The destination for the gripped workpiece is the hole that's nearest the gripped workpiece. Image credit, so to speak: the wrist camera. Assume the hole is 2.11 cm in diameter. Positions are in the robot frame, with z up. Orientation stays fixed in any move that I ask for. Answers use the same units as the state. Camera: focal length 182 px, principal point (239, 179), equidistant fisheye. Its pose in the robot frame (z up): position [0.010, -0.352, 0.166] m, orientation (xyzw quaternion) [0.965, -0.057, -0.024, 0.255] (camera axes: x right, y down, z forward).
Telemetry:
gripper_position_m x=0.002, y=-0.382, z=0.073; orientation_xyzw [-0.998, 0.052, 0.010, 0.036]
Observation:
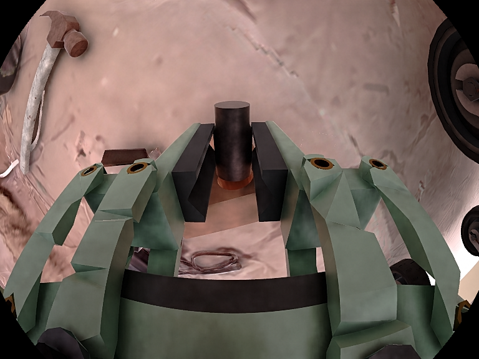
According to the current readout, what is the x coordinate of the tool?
0.002 m
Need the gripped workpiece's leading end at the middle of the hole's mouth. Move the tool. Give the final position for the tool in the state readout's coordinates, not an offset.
x=0.002, y=-0.386, z=0.073
